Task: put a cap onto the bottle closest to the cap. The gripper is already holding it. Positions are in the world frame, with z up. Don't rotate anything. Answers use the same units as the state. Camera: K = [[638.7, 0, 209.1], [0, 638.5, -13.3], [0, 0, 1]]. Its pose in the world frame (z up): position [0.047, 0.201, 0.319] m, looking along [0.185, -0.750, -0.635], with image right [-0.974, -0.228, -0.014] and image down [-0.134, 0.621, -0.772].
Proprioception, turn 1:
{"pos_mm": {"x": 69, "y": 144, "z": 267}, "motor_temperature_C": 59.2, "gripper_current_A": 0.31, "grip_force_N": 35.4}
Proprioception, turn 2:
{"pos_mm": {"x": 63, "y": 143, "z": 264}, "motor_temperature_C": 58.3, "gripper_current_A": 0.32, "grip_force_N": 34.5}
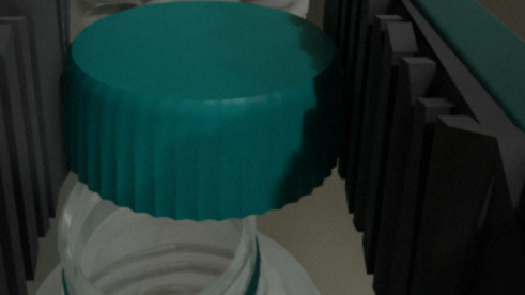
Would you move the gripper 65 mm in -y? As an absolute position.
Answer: {"x": 63, "y": 78, "z": 264}
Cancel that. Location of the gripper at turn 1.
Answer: {"x": 69, "y": 144, "z": 267}
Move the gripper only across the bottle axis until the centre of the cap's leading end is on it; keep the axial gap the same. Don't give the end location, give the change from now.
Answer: {"x": 7, "y": 0, "z": 0}
